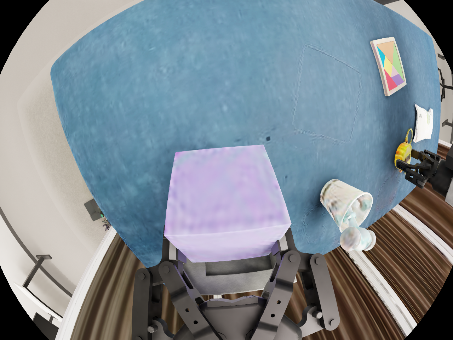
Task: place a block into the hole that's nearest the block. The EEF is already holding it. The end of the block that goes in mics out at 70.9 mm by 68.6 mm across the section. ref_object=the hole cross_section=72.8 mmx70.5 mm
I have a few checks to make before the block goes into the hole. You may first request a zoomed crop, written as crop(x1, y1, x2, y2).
crop(160, 130, 320, 290)
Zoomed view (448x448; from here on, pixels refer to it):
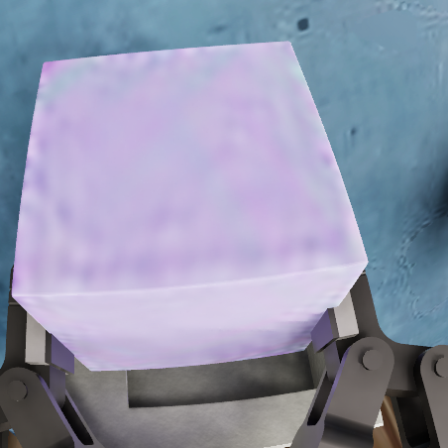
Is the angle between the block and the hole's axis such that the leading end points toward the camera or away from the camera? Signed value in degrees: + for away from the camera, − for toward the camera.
3
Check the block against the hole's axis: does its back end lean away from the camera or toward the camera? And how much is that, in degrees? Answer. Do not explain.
toward, 3°
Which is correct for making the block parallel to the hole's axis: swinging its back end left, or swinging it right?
right
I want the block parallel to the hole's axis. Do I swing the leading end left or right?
left
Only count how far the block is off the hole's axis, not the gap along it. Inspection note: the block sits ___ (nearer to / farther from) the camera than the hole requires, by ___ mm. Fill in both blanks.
Farther from, 4.8 mm
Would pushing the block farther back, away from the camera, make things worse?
Yes
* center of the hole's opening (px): (222, 308)
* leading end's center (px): (188, 272)
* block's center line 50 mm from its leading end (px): (180, 198)
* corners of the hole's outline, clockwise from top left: (121, 229), (296, 222), (332, 386), (127, 408)
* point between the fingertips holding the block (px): (182, 235)
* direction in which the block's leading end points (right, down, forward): [0.05, 0.67, 0.74]
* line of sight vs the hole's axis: 21°
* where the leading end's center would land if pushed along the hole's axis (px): (185, 284)
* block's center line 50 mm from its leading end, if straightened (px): (205, 198)
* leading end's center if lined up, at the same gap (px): (227, 297)
